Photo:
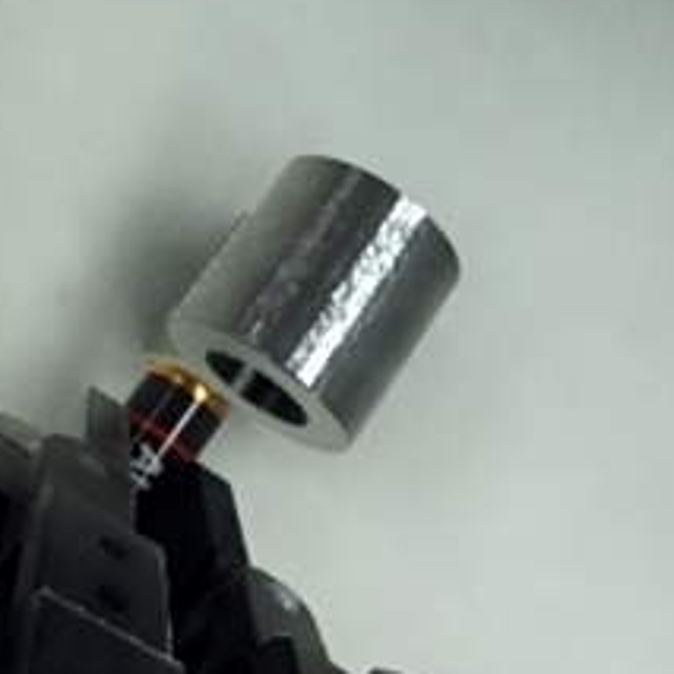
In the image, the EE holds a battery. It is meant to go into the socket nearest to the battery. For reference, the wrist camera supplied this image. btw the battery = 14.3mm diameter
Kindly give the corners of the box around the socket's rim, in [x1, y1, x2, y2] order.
[205, 350, 308, 426]
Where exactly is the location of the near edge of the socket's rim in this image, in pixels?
(267, 376)
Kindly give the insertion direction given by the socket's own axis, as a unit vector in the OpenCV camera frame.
[0.56, -0.76, 0.32]
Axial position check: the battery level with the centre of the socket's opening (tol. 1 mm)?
No
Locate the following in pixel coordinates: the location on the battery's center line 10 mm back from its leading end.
(154, 439)
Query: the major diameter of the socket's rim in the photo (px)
124
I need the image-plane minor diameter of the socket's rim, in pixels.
32
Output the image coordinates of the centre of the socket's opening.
(256, 389)
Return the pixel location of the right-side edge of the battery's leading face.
(230, 413)
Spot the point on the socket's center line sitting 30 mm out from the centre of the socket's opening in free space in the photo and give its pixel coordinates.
(145, 545)
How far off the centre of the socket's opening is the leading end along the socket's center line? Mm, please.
6.7 mm
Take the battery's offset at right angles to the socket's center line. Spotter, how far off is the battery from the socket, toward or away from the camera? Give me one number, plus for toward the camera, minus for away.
+4.4 mm
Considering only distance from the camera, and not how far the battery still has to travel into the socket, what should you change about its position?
Move it farther from the camera
